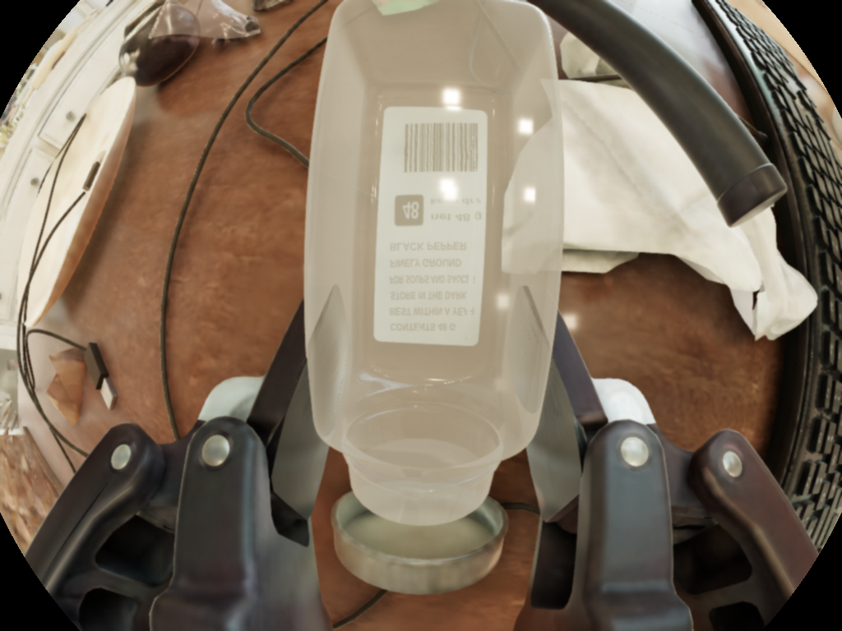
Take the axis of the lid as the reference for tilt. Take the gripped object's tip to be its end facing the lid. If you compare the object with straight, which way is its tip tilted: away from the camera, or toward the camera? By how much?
Away from the camera, 18 degrees
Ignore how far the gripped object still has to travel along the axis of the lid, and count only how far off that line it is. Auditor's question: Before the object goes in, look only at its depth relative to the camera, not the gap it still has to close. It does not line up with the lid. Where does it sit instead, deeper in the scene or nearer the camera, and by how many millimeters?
Deeper in the scene, 3.1 mm
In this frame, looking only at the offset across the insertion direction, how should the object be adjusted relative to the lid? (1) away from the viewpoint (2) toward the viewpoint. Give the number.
2
